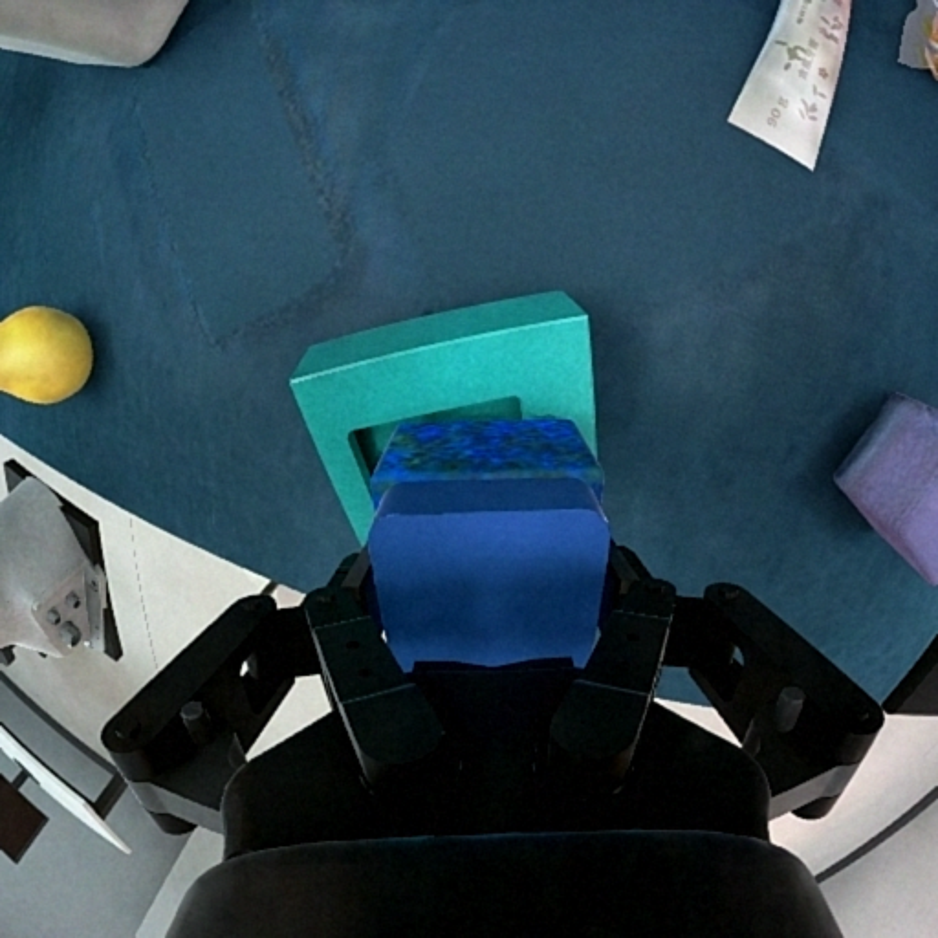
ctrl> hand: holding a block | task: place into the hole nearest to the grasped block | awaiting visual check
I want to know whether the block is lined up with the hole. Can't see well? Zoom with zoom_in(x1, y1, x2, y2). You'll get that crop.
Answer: zoom_in(310, 290, 700, 680)
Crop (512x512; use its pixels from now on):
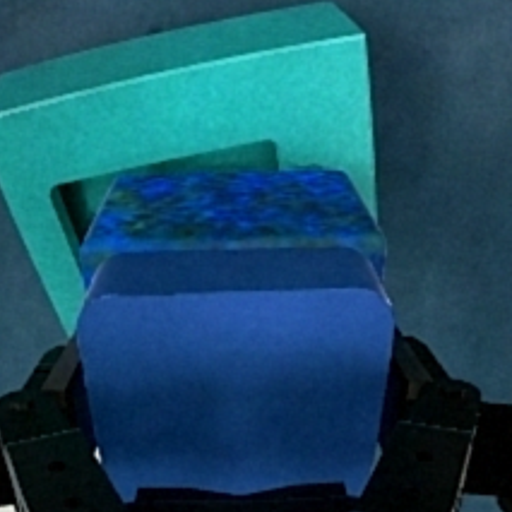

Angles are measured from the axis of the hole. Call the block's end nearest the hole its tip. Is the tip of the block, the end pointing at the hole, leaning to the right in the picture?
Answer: Yes

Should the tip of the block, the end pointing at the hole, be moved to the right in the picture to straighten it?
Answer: No

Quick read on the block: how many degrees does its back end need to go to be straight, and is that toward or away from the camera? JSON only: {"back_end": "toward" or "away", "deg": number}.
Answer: {"back_end": "away", "deg": 12}

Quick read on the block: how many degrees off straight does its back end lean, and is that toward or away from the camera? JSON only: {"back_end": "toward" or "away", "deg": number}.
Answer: {"back_end": "toward", "deg": 12}

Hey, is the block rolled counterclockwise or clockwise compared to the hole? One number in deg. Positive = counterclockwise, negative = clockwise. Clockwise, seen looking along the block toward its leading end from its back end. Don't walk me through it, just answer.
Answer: -9

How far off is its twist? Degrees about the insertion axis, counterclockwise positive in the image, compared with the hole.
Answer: -9

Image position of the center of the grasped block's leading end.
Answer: [233, 279]

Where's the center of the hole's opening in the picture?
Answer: [185, 255]

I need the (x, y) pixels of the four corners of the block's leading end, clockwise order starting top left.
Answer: [110, 175], [350, 169], [337, 366], [132, 371]

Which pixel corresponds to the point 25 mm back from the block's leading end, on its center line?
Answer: [234, 326]

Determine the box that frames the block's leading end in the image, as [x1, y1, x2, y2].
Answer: [110, 169, 350, 371]

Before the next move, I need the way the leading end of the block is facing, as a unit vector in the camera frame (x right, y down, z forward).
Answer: [0.02, -0.41, 0.91]

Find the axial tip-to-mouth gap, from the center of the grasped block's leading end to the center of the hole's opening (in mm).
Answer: 11.3

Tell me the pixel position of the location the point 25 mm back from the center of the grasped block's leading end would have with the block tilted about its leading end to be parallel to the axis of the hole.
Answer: [243, 341]

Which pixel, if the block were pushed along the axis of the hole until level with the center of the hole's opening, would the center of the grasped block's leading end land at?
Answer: [229, 255]

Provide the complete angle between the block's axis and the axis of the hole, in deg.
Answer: 13
